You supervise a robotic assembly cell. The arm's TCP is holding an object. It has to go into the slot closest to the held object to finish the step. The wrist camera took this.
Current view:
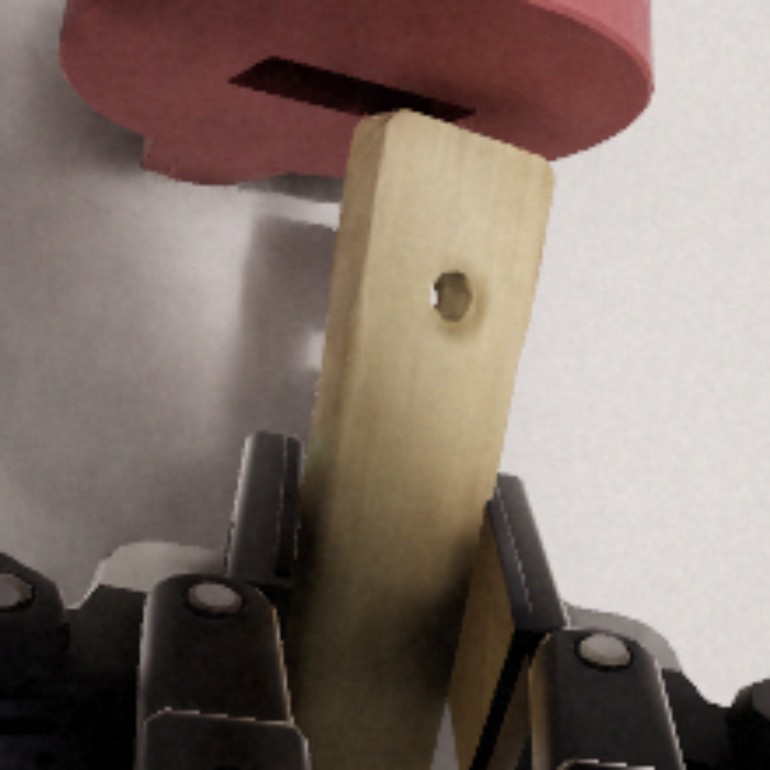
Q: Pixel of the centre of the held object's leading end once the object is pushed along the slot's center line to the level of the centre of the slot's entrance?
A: (460, 107)
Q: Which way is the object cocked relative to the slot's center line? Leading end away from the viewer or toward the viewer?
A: toward
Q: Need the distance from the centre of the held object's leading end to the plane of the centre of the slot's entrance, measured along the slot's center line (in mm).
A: 3.4
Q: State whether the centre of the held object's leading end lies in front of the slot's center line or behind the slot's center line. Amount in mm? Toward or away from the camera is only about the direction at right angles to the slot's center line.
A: 2.1 mm behind
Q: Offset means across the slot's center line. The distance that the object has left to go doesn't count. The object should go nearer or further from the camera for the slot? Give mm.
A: Nearer, 2.1 mm.
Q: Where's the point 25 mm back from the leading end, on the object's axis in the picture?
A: (426, 345)
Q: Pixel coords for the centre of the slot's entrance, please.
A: (354, 97)
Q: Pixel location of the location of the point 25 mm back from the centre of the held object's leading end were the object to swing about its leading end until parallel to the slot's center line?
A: (453, 346)
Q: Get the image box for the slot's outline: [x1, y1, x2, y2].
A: [224, 54, 480, 133]
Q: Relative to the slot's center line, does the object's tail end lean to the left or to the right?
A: left
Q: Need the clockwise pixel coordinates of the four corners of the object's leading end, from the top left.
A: (359, 111), (393, 102), (556, 157), (518, 163)
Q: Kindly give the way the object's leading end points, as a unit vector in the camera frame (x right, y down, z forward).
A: [0.15, -0.95, 0.27]
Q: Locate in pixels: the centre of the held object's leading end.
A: (459, 135)
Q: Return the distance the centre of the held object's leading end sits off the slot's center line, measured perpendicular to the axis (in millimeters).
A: 12.7
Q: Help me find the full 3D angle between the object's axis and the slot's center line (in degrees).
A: 8
